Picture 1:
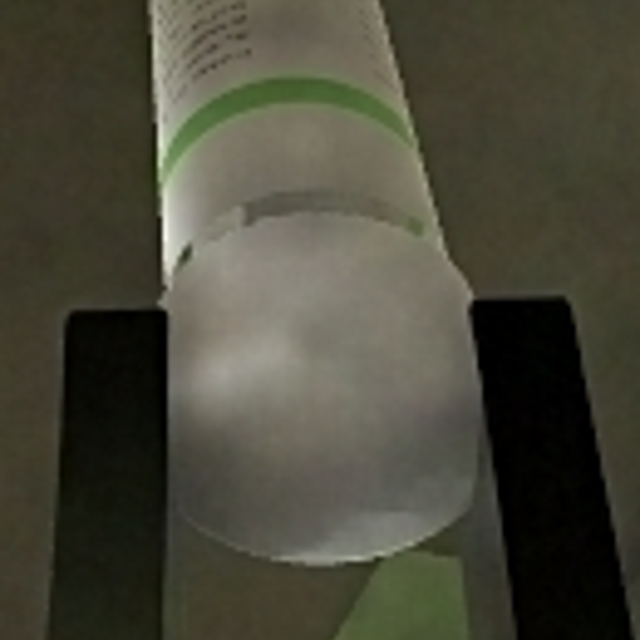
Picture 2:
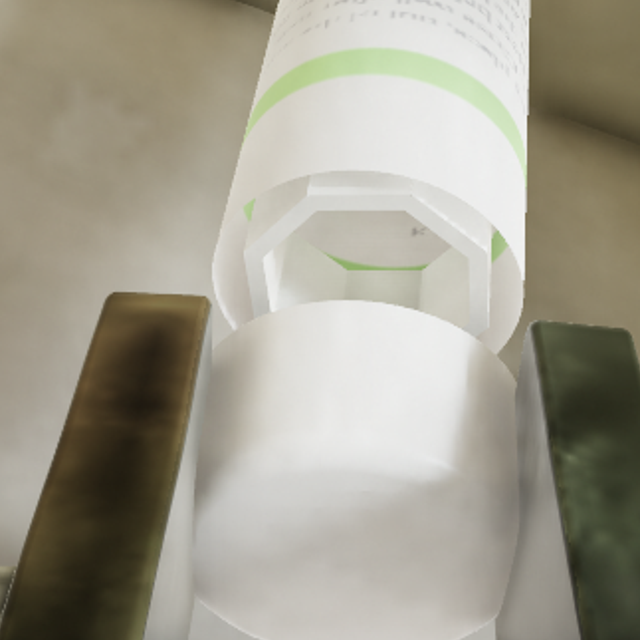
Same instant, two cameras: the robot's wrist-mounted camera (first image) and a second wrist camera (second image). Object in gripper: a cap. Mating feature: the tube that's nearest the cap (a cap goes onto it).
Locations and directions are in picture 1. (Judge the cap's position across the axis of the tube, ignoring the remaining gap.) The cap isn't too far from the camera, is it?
No, it isn't.
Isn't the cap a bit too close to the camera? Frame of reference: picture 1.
Yes
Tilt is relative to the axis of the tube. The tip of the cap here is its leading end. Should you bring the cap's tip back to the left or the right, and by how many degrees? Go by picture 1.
The left, 2°
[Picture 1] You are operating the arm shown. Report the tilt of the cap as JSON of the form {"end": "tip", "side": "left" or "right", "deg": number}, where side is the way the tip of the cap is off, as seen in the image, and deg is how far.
{"end": "tip", "side": "right", "deg": 2}
